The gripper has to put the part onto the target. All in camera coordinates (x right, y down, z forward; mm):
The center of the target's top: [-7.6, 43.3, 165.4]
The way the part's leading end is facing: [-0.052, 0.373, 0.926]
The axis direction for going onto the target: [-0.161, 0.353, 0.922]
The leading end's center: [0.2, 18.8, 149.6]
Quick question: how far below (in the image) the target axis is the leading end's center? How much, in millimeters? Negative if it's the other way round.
-17.2
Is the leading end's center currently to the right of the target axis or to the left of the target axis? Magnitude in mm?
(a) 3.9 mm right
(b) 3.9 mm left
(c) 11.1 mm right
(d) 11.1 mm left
a
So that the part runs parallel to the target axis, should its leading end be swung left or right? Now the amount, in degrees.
Left, 6°
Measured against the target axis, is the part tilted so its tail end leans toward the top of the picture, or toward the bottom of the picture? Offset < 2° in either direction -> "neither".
neither
